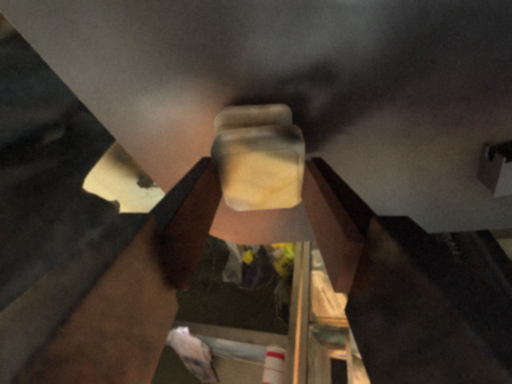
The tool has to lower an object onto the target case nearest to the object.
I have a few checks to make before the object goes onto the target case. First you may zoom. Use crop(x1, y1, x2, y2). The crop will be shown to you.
crop(180, 70, 340, 230)
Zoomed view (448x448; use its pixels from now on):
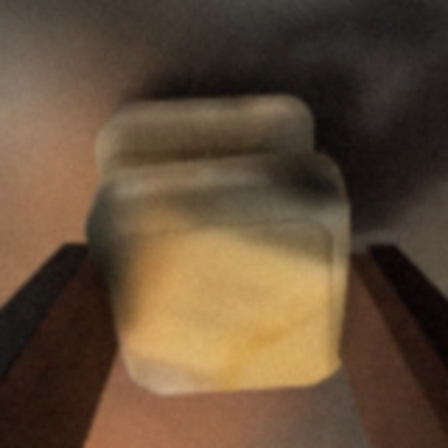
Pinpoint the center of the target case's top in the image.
(202, 234)
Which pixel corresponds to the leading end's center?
(225, 261)
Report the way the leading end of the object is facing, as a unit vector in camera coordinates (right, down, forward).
[0.02, -0.68, 0.73]
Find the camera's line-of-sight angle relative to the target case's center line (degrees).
36 deg
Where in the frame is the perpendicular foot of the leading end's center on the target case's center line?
(192, 261)
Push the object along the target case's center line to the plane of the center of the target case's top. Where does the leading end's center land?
(234, 233)
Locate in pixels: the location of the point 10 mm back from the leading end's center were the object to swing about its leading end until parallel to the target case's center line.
(213, 303)
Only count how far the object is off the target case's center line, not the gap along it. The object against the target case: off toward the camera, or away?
toward the camera
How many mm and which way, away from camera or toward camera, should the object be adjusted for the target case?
2.1 mm away from the camera.
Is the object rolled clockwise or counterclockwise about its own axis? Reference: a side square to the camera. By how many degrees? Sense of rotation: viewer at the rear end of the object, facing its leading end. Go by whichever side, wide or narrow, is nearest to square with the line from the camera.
counterclockwise, 7 deg
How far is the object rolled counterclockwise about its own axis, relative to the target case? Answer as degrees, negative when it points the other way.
1
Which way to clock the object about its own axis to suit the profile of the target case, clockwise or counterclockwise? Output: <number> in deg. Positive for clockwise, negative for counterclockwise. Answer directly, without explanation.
1
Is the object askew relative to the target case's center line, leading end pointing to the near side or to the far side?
far side
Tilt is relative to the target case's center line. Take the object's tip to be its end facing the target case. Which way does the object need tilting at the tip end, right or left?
Right
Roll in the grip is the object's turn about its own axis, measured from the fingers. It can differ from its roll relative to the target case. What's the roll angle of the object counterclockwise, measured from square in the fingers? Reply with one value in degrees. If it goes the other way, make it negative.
7
